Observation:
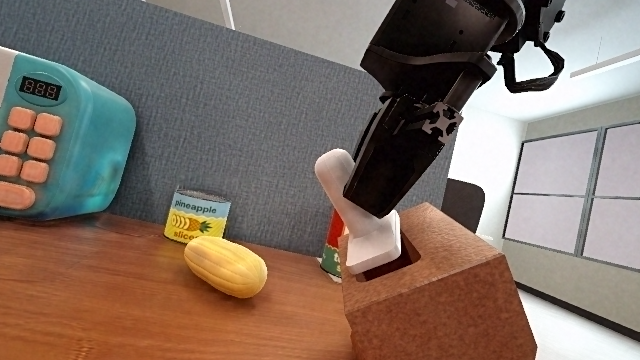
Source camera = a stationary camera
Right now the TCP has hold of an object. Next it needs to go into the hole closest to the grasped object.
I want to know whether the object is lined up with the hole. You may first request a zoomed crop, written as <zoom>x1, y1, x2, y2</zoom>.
<zoom>270, 140, 470, 340</zoom>
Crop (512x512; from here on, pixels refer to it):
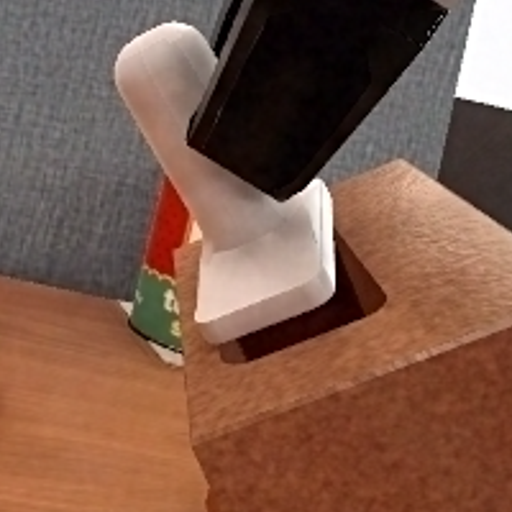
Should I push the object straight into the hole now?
No. Tilt the object's back end 6.8 deg right, pivoting on its leading end. Twist it 14.2 deg counterclockwise, as seen from its back end. Then push it straight in.
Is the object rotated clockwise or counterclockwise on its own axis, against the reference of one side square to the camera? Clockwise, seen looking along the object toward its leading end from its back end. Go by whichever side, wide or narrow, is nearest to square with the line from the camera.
Clockwise
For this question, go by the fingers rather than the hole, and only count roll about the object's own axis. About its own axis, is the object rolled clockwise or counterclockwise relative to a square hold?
Clockwise
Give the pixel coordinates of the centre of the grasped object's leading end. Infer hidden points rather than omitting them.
(276, 262)
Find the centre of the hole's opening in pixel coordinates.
(279, 276)
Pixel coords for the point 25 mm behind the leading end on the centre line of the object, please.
(215, 158)
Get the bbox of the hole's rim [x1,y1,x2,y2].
[200, 208, 395, 372]
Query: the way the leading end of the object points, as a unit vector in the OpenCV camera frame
[0.50, 0.86, 0.11]
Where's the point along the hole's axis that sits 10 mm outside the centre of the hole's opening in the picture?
(261, 233)
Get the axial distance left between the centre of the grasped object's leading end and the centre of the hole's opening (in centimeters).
0.27
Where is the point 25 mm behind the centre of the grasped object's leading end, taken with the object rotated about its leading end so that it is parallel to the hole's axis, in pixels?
(229, 152)
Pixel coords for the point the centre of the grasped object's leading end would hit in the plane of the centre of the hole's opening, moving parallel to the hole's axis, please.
(281, 274)
